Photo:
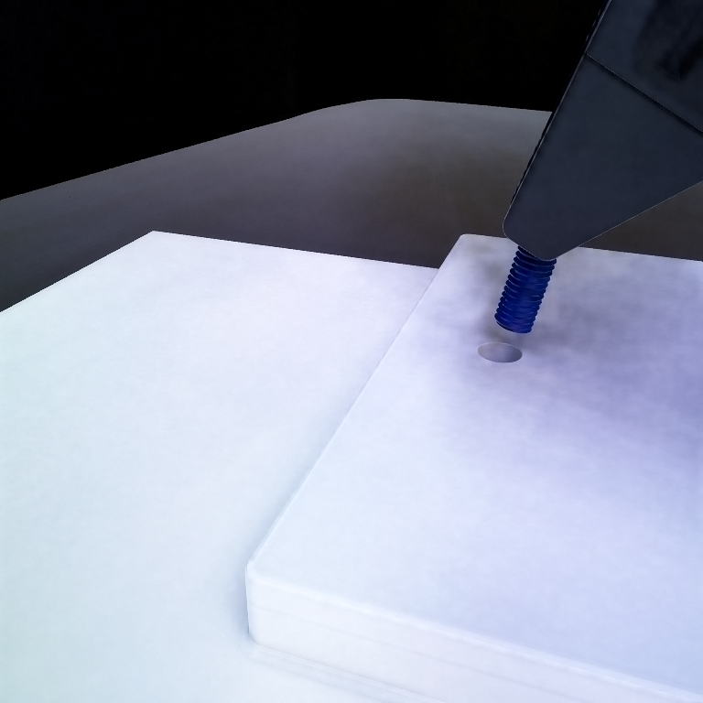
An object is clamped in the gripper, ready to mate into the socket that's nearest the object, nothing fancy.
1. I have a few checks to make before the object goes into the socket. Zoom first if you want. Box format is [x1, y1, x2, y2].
[400, 210, 580, 390]
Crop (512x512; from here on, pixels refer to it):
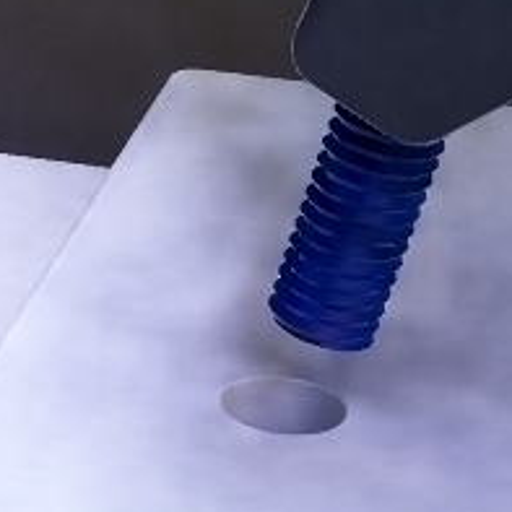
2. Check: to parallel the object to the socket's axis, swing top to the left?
Yes
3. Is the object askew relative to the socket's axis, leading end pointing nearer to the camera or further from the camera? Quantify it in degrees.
Further, 0.2°
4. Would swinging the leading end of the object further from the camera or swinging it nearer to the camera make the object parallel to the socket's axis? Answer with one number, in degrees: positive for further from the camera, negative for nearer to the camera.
-0.2
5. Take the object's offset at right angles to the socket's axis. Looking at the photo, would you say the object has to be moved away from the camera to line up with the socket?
No
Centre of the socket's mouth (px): (283, 403)
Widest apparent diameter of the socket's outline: 125 px
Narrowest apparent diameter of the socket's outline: 56 px
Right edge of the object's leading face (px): (374, 339)
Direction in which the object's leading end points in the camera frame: [-0.19, 0.84, 0.50]
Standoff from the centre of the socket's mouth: 6 mm
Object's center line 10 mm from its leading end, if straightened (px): (336, 196)
